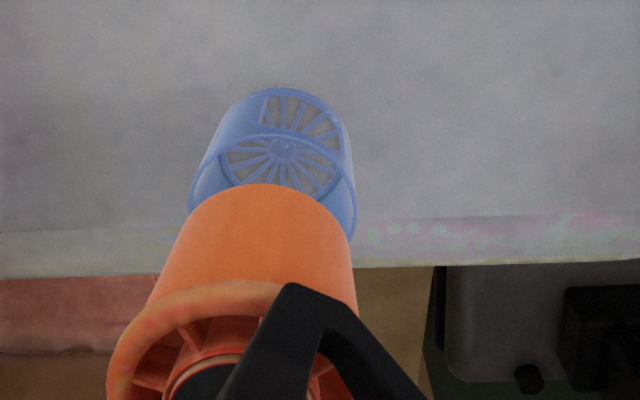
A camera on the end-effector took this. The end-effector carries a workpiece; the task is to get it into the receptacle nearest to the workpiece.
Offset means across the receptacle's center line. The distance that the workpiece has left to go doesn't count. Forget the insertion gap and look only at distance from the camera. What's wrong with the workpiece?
Too close to the camera.
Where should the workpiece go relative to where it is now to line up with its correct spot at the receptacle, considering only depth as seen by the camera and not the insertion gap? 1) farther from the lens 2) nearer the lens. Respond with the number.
1
